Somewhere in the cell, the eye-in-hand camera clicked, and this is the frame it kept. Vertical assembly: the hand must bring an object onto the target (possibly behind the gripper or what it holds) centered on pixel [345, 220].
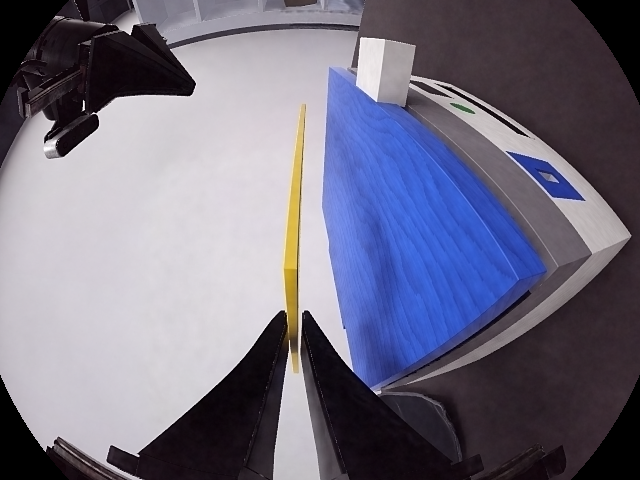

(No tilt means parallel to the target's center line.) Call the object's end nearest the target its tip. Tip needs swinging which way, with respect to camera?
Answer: Away from the camera.
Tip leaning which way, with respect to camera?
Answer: Toward the camera.
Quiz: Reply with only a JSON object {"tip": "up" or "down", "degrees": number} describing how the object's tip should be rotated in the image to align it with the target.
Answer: {"tip": "up", "degrees": 5.4}
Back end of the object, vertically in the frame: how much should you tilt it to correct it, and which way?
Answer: 5.4°, down
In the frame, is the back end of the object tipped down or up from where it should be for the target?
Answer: up
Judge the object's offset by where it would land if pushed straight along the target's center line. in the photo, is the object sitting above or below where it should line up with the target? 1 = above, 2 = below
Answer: 2
